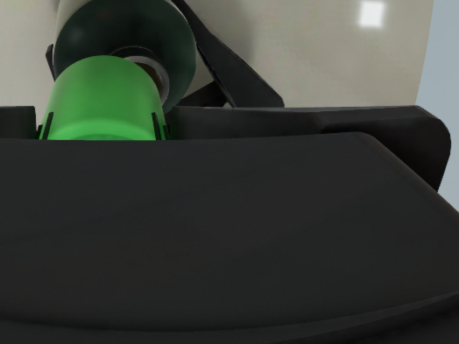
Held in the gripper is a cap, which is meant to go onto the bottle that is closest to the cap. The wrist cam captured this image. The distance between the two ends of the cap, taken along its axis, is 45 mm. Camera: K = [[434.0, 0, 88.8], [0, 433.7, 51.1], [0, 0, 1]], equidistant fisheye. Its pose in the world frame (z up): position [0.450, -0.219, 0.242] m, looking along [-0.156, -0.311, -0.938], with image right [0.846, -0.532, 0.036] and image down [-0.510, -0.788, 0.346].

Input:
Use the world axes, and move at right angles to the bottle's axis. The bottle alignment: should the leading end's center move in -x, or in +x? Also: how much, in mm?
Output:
+x, 9.9 mm
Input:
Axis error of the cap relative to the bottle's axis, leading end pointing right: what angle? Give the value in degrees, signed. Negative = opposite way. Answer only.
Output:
4.6
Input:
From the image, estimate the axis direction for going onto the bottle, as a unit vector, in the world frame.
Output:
[0.00, 0.00, -1.00]
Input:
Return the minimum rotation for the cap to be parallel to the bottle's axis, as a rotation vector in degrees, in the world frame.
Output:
[3, 4, 0]
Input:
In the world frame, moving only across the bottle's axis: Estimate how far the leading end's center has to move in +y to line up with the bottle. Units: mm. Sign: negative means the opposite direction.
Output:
-6.2
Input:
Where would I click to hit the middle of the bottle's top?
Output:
x=135, y=90
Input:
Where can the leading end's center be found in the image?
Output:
x=104, y=107
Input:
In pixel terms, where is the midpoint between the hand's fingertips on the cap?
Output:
x=103, y=130
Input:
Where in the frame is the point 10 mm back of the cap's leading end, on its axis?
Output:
x=103, y=122
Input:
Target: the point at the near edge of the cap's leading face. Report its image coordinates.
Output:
x=91, y=56
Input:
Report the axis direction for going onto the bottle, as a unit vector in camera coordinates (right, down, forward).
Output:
[-0.04, -0.35, 0.94]
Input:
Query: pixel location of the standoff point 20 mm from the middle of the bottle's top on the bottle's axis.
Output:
x=143, y=117
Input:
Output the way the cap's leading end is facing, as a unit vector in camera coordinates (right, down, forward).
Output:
[0.05, -0.34, 0.94]
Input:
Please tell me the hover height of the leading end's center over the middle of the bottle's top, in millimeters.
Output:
12.3 mm
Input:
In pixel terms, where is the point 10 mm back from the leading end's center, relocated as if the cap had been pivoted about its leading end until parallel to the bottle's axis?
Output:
x=106, y=122
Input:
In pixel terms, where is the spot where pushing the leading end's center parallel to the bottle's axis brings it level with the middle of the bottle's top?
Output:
x=102, y=91
